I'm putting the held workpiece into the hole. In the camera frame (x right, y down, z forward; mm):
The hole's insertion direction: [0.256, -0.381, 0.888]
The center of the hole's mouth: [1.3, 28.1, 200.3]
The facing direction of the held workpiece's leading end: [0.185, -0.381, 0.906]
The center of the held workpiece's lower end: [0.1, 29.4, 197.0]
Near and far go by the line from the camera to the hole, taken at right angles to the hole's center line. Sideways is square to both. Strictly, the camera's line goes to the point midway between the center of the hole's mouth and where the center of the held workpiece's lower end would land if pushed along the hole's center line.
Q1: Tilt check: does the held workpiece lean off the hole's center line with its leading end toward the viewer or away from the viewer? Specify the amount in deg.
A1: away, 2.0 degrees
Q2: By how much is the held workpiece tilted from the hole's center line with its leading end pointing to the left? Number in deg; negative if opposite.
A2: 3.7
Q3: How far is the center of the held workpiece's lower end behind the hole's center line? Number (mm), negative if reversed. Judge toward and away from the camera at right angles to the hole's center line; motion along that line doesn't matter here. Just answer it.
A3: 0
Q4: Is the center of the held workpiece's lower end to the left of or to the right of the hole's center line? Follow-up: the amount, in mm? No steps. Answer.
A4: 0 mm
